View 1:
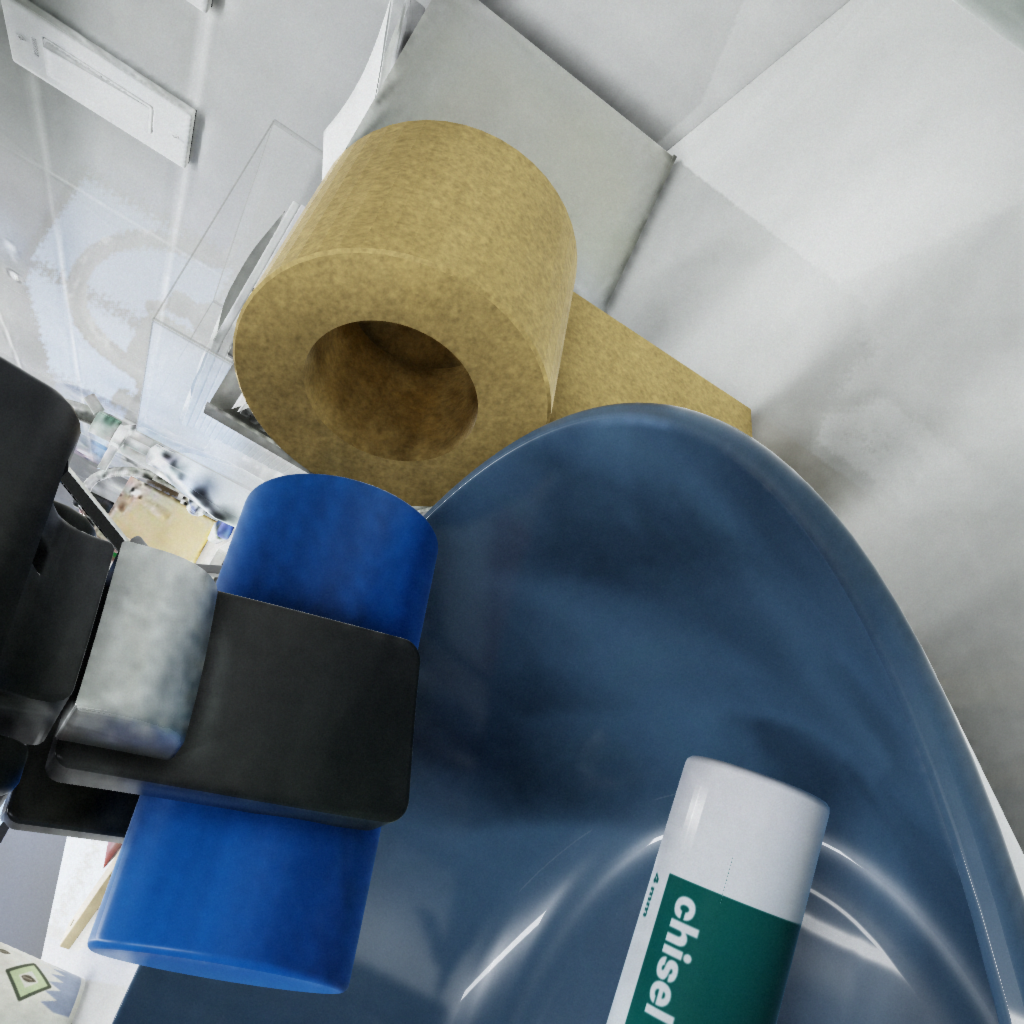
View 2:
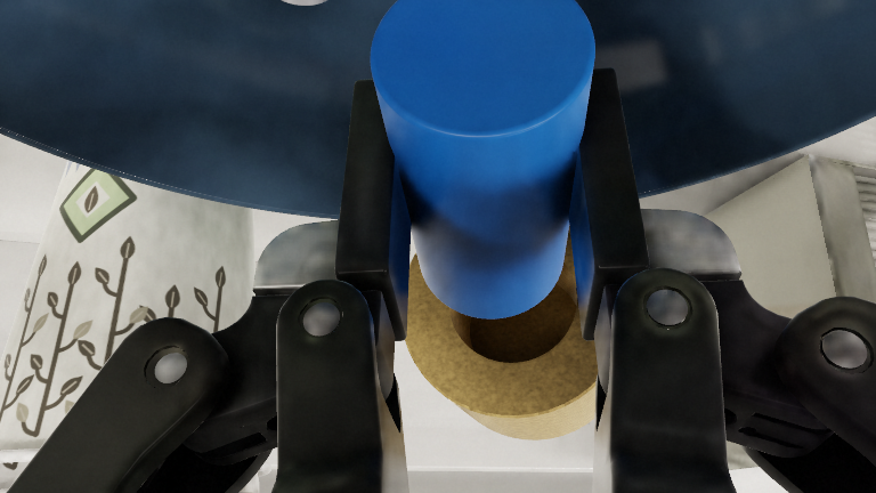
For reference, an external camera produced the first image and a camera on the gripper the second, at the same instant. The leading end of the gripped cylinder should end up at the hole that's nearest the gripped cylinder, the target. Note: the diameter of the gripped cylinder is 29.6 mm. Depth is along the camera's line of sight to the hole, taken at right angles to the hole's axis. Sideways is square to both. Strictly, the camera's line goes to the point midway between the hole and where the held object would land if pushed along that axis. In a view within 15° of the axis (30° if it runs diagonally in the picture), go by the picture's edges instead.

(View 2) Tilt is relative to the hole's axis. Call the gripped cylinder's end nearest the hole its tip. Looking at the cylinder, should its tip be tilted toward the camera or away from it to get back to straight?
away
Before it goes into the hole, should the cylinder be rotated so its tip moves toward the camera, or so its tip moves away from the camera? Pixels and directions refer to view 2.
It should be rotated so its tip moves away from the camera.
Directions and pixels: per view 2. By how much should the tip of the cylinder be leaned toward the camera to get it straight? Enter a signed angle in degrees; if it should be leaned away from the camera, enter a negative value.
-3.2°
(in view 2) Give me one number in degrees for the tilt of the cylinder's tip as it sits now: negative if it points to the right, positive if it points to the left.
+9.4°
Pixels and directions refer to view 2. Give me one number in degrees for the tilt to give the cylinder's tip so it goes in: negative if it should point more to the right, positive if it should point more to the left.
-9.4°
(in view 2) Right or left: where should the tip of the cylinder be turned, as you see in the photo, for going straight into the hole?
right
